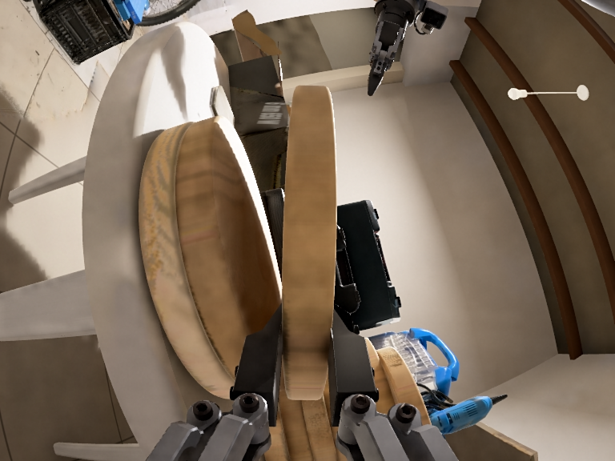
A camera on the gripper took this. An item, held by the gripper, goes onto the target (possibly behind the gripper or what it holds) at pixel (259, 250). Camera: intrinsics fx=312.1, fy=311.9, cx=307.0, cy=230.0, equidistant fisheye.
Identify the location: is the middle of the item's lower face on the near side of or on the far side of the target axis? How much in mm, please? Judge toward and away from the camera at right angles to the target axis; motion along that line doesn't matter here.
Unclear from this view: probably between 28.0 mm to the near side and 8.0 mm to the near side. I'd look again from closer, or from another side.
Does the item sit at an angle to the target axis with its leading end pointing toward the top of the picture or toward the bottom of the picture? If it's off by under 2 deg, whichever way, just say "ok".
up
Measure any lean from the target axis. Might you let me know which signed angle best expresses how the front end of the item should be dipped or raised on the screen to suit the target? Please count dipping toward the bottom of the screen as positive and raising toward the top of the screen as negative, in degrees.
+15°
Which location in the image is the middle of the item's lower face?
(293, 242)
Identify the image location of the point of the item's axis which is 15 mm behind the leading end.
(315, 243)
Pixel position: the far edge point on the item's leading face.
(296, 241)
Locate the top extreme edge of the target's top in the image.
(233, 124)
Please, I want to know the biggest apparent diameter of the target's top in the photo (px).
281 px
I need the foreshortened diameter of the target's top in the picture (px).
52 px
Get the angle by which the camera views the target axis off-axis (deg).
81 deg
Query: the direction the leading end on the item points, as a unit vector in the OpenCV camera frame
[-1.00, -0.03, -0.01]
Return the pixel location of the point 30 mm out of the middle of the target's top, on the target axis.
(298, 241)
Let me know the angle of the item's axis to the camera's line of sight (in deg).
88 deg
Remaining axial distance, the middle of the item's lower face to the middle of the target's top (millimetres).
26.9 mm
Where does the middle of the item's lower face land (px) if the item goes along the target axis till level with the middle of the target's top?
(255, 251)
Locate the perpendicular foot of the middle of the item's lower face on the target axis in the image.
(294, 242)
